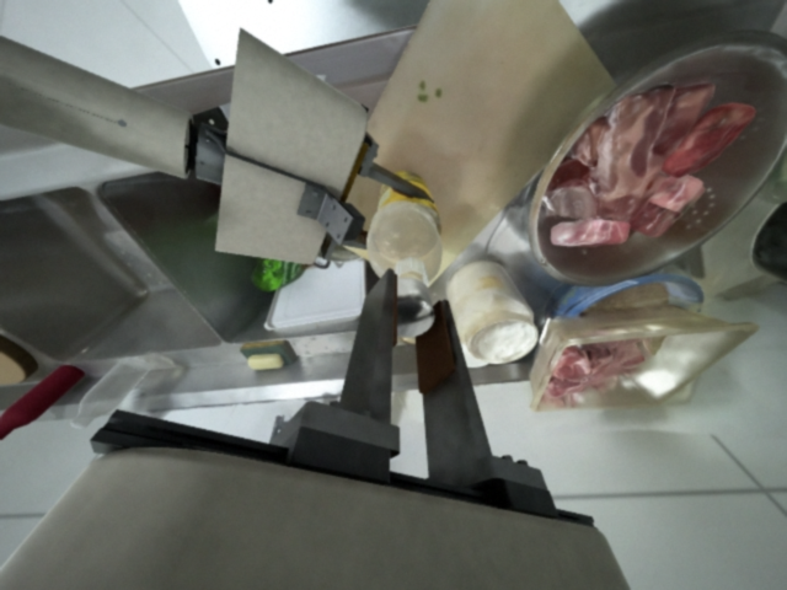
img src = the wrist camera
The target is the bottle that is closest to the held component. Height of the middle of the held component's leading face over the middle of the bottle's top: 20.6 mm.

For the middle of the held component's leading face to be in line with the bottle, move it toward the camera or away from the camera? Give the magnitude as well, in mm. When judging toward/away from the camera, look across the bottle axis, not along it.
away, 5.2 mm
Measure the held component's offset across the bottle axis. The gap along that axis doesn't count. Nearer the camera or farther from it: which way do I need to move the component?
Farther from it.
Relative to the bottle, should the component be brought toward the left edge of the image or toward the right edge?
It should be brought toward the right edge.
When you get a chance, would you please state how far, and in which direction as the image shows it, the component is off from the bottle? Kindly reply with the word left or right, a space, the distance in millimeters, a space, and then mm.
left 4.2 mm
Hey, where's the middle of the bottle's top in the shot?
[411, 284]
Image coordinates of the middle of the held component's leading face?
[405, 298]
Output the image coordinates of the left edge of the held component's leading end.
[380, 299]
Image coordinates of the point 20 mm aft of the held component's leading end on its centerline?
[407, 321]
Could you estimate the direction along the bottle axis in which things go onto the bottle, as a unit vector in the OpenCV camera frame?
[0.01, -0.62, 0.78]
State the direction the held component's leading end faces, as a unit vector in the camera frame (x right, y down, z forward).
[-0.01, -0.62, 0.79]
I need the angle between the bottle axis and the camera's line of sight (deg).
36°
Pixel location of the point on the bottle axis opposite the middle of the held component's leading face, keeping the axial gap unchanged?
[412, 304]
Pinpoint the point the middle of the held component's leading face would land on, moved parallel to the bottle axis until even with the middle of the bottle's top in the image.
[404, 278]
